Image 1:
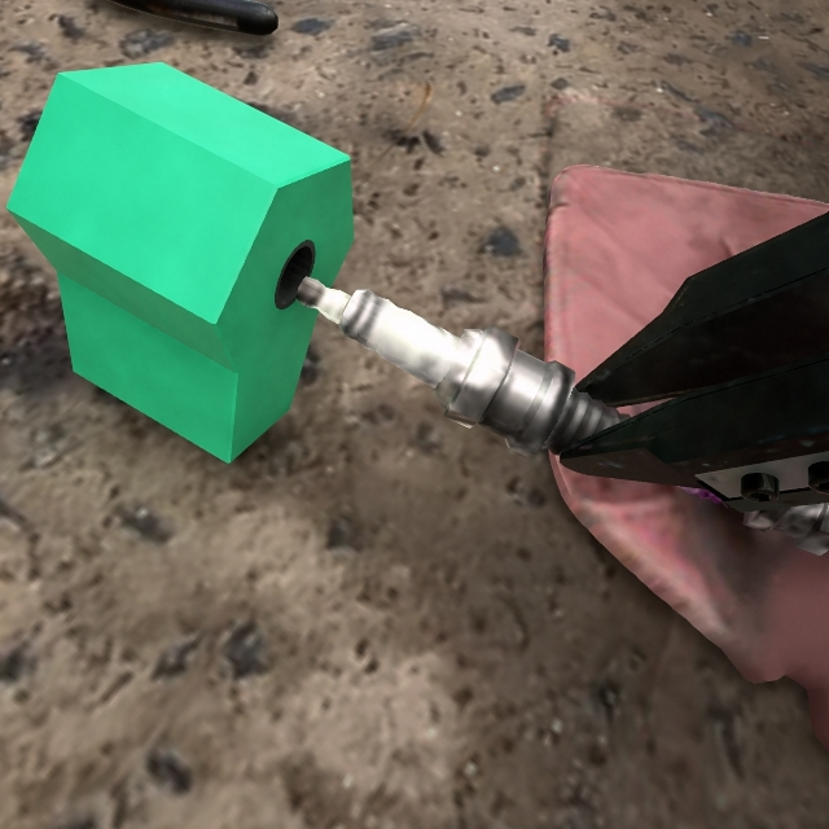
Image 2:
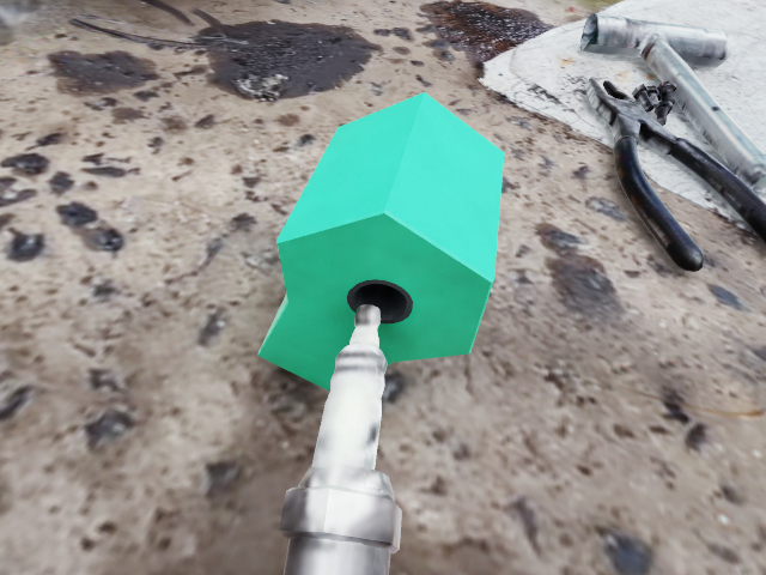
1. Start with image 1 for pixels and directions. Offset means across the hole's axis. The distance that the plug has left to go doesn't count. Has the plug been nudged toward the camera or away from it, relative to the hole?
Toward it
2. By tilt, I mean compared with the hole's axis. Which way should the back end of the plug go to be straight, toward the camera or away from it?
Toward the camera, by 10°.
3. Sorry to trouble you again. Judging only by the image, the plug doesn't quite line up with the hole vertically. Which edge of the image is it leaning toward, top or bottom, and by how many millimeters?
Bottom, 1.8 mm
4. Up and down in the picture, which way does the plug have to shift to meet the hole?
Up
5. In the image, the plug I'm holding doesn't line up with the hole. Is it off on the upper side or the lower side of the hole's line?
lower
